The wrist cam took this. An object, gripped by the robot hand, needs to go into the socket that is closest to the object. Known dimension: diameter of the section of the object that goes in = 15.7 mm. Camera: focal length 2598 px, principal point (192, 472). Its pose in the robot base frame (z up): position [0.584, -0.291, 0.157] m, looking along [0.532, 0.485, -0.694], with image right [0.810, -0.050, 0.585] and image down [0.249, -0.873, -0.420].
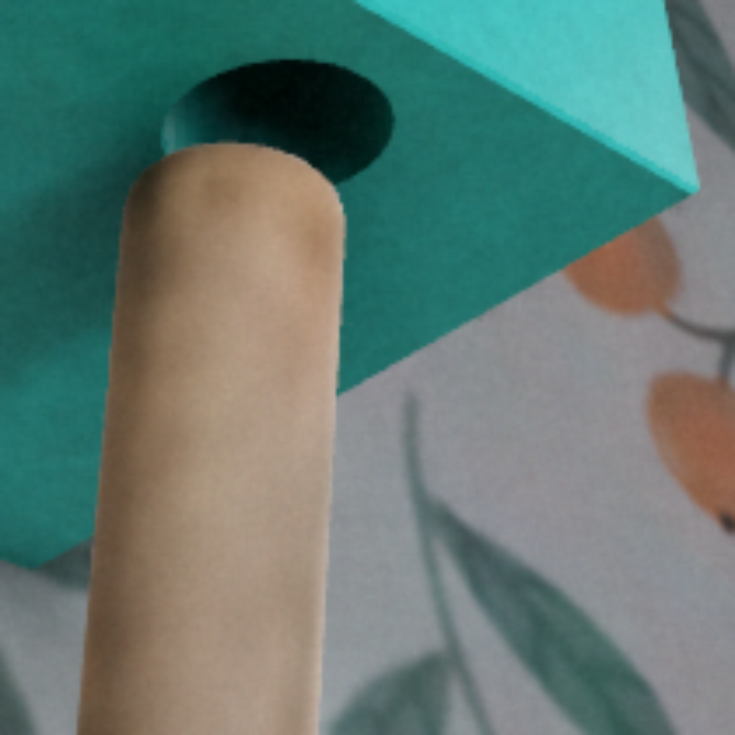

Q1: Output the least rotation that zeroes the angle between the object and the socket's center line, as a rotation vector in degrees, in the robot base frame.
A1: [-9, 0, 3]
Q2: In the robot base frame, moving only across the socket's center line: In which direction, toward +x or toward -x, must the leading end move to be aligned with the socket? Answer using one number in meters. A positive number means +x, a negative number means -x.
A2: 0.0011
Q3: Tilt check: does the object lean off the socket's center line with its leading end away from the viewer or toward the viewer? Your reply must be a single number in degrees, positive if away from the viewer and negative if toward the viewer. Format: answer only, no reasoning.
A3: -5.6
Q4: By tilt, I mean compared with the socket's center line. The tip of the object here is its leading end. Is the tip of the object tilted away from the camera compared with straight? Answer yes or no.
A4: no
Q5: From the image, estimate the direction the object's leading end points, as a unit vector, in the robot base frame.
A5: [0.03, 0.99, 0.16]
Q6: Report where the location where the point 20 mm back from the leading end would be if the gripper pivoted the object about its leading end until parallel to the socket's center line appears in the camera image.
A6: (258, 408)
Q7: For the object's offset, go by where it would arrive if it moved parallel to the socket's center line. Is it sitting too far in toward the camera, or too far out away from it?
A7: Too far out away from it
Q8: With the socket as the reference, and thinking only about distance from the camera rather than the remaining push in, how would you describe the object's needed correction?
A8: Closer to the camera
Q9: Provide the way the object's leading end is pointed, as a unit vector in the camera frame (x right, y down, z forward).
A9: [0.07, -0.92, 0.38]
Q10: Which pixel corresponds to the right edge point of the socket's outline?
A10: (394, 120)
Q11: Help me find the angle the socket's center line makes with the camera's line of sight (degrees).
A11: 54.3
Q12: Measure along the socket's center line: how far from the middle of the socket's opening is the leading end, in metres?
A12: 0.0013 m
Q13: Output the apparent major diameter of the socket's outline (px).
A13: 234
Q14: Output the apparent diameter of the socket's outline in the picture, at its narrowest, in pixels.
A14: 137
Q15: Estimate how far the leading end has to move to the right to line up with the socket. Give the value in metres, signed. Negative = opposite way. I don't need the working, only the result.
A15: 0.0031
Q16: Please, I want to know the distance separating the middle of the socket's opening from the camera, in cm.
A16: 18.6 cm
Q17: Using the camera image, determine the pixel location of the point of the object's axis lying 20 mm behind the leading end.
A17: (219, 422)
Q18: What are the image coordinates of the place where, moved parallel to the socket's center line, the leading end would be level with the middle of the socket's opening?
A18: (236, 151)
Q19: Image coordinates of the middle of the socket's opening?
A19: (277, 131)
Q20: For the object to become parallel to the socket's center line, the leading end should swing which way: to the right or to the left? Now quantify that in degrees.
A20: 8.0° left
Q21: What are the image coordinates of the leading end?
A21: (237, 166)
